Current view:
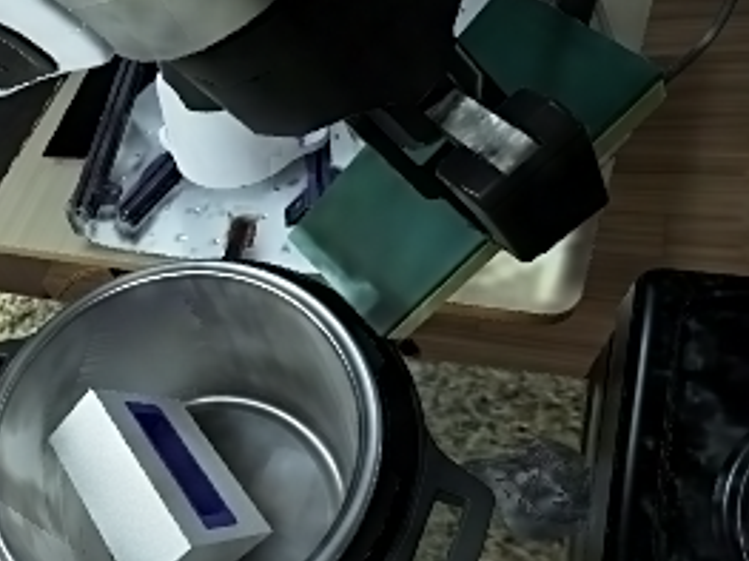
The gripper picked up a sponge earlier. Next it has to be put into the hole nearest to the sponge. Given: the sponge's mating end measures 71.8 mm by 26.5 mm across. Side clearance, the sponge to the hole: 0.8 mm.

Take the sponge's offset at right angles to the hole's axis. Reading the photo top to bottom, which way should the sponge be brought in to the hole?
Toward the bottom

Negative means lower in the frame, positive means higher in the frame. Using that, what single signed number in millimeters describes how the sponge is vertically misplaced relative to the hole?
+4.7 mm

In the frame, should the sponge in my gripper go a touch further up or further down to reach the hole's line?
down

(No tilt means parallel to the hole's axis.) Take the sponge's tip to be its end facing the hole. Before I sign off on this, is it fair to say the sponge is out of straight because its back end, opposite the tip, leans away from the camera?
No

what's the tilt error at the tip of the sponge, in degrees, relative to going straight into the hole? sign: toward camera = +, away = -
-5°
